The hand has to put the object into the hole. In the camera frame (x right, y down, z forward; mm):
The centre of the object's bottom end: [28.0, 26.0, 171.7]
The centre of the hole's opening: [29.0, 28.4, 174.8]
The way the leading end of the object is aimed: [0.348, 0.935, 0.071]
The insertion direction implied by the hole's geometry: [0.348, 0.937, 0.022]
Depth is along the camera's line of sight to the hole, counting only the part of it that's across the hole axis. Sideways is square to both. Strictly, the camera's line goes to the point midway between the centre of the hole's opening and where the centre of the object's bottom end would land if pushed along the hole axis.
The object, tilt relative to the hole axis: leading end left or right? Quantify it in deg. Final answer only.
0°
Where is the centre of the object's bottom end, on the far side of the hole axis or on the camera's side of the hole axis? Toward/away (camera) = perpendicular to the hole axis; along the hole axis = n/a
Camera's side
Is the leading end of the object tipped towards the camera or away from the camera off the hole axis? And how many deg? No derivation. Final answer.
3° away
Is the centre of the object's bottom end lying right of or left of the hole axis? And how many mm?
0.2 mm right
